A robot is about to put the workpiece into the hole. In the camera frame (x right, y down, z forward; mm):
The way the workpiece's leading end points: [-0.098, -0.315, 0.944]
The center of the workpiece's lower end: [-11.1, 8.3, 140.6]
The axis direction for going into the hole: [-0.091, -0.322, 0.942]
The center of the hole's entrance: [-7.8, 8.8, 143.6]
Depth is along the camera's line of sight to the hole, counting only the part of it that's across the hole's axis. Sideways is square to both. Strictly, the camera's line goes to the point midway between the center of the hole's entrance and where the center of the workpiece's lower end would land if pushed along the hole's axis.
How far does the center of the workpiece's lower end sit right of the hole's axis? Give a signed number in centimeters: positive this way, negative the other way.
-0.34

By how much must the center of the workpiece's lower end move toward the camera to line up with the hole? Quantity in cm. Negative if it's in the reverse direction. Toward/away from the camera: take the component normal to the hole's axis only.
-0.16

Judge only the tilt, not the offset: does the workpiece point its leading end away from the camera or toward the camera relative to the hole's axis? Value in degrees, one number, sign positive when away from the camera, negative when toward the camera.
0
